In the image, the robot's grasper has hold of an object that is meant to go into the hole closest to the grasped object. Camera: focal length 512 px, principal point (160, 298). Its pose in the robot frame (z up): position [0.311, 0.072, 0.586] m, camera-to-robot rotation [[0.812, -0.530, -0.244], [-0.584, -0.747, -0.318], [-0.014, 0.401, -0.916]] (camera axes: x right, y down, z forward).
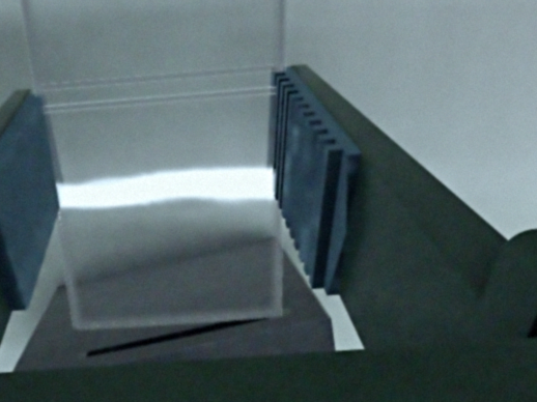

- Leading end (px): (176, 323)
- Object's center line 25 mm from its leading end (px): (169, 225)
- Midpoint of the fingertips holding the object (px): (163, 135)
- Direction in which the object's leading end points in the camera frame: [0.08, 0.91, 0.42]
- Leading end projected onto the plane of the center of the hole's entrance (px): (182, 346)

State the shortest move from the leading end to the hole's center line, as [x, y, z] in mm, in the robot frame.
[-0.1, 0.0, -6.7]

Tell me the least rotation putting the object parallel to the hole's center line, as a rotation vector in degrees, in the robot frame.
[-1, 0, 10]

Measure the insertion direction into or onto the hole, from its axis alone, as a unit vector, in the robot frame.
[-0.37, -0.93, 0.00]

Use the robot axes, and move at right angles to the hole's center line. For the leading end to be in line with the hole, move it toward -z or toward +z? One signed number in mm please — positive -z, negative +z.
6.7

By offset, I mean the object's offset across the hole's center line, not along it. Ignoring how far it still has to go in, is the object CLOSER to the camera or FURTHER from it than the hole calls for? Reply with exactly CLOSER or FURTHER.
CLOSER

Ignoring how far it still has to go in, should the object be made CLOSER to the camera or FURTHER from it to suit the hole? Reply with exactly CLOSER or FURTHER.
FURTHER

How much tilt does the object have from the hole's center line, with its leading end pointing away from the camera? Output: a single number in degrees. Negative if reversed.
2

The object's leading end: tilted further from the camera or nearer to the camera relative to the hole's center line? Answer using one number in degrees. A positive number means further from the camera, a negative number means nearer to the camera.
2

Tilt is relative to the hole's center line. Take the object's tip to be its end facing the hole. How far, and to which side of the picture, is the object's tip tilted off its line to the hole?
9° to the left

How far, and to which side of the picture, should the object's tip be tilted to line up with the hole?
9° to the right
